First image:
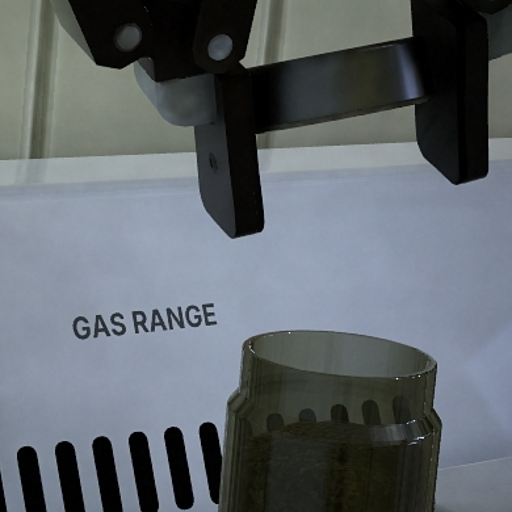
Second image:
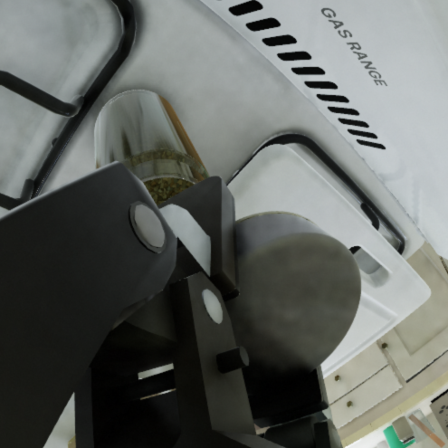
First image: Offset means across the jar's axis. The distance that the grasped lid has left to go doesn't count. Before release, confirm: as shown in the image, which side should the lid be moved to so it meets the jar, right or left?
Right
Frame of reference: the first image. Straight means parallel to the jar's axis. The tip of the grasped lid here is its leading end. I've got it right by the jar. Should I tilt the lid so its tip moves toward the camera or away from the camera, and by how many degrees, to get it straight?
Tip away from the camera, 6°
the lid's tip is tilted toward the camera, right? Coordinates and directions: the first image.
yes
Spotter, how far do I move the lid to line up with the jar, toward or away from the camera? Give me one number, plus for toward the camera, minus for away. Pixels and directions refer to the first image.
+18.2 mm
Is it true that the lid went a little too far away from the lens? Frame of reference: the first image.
Yes
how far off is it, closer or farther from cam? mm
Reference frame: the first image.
farther, 18.2 mm
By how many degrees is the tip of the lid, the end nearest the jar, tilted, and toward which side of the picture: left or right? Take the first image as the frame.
16° to the right
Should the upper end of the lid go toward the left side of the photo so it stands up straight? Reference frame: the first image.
No
